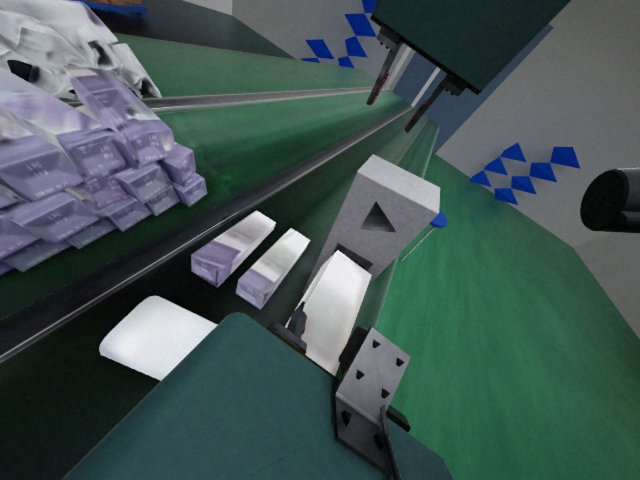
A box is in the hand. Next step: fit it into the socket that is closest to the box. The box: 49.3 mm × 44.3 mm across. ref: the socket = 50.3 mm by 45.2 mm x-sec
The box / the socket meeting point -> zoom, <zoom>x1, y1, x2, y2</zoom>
<zoom>270, 190, 430, 350</zoom>
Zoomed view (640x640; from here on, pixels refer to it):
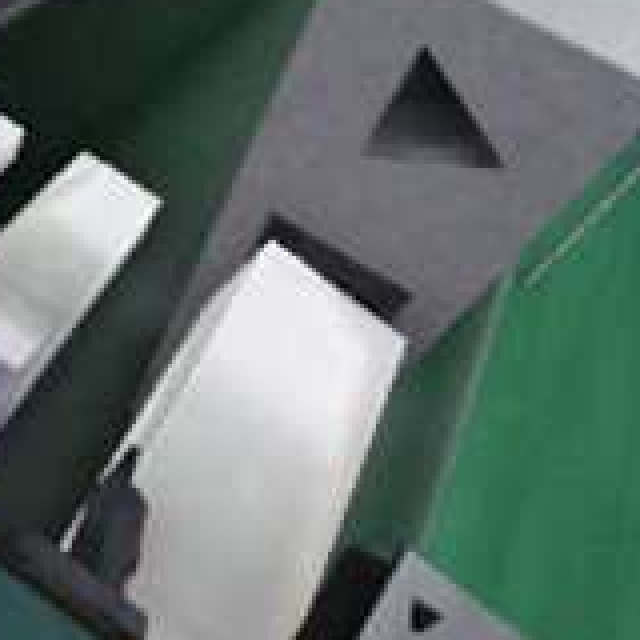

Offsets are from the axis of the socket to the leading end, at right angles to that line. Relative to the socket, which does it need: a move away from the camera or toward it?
away

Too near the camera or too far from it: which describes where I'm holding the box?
Too near the camera.

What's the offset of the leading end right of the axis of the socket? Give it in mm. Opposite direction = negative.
0.4

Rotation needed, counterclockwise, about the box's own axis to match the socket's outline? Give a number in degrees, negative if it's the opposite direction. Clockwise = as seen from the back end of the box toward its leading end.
11

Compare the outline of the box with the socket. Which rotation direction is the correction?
Counterclockwise

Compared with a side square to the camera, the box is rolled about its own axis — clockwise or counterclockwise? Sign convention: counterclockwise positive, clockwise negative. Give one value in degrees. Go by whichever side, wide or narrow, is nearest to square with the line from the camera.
-16
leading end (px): (301, 319)
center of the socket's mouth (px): (313, 293)
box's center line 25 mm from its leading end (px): (270, 382)
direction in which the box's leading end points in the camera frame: [0.45, -0.63, 0.63]
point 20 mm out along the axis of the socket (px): (291, 336)
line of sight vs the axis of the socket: 49 degrees
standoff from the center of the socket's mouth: 14.7 mm
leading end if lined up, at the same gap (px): (297, 324)
